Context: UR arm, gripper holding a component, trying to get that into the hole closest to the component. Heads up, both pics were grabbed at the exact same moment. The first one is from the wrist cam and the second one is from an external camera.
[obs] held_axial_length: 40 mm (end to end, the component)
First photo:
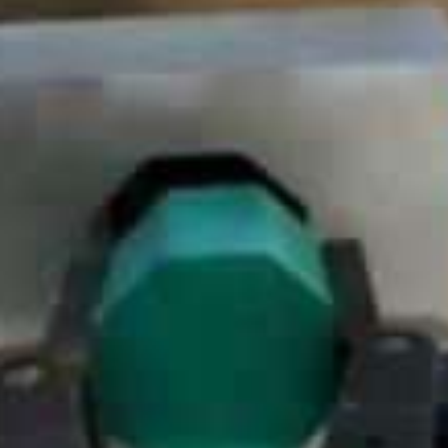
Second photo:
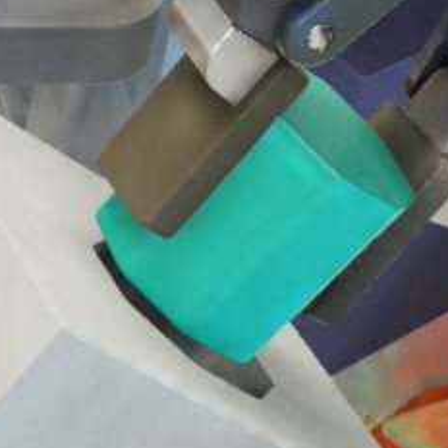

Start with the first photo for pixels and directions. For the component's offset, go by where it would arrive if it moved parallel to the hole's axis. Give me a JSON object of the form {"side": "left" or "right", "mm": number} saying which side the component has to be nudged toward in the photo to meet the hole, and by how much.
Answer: {"side": "left", "mm": 3.5}
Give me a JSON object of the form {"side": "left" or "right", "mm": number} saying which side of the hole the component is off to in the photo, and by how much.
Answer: {"side": "right", "mm": 3.5}
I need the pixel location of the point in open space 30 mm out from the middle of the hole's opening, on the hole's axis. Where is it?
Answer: (194, 334)
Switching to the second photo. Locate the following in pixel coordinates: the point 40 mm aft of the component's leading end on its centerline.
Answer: (333, 124)
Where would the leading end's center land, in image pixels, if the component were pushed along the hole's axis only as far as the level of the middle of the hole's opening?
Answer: (164, 296)
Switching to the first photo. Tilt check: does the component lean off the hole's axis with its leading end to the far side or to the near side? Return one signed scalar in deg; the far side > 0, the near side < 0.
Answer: 6
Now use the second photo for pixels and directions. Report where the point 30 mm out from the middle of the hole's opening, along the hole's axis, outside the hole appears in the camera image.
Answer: (296, 191)
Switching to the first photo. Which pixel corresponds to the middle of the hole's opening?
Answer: (202, 256)
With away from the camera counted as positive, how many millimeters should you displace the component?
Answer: -3.6 mm
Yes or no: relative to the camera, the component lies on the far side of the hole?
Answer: Yes
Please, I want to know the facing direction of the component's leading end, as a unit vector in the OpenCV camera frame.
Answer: [-0.06, -0.39, 0.92]
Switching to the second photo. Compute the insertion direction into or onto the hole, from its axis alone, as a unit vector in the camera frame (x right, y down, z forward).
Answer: [-0.64, 0.74, 0.21]
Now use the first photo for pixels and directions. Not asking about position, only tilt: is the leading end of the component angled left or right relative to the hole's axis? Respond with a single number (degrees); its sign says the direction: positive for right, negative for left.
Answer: -1
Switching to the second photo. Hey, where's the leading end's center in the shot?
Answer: (178, 281)
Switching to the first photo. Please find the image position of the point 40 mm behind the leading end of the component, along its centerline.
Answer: (218, 375)
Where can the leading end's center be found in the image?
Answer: (219, 284)
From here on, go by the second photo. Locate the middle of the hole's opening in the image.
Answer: (184, 316)
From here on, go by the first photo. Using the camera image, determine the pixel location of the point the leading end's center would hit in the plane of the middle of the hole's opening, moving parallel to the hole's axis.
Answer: (219, 275)
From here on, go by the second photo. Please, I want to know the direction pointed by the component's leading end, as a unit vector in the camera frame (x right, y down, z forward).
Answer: [-0.65, 0.69, 0.31]
